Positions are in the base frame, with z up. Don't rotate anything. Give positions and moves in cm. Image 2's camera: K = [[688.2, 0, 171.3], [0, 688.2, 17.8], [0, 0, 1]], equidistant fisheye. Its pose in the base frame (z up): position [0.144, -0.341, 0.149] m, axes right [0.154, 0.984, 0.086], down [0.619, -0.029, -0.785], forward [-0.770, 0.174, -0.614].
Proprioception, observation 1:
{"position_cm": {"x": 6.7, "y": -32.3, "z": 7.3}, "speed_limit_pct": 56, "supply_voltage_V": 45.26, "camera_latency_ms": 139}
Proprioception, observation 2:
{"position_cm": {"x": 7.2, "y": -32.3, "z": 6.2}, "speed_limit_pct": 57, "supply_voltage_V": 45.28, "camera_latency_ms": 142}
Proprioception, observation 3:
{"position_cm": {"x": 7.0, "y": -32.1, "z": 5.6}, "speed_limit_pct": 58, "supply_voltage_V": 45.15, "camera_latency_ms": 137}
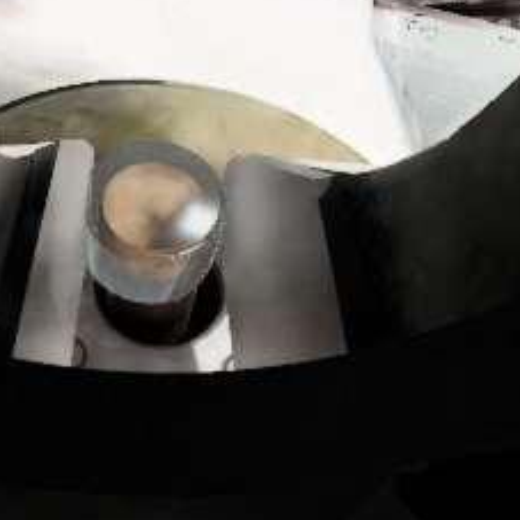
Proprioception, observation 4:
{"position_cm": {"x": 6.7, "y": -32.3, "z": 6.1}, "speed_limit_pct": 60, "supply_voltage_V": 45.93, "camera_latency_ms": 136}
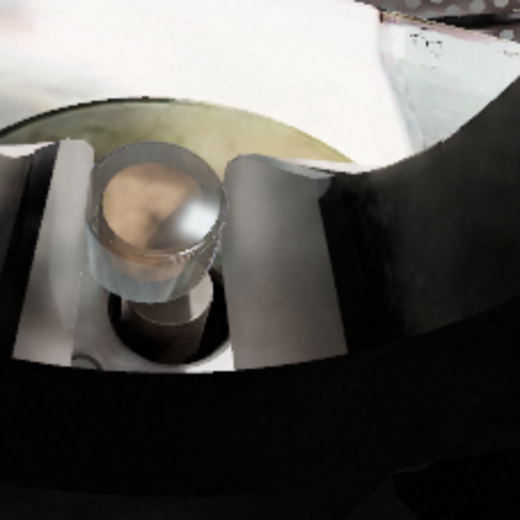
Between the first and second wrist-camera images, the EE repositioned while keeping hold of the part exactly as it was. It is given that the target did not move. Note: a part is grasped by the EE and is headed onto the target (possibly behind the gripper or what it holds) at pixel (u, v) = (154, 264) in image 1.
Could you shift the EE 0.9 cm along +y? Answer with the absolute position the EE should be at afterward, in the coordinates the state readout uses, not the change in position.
{"x": 6.7, "y": -31.4, "z": 6.1}
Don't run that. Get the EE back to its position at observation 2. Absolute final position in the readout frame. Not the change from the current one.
{"x": 7.2, "y": -32.3, "z": 6.2}
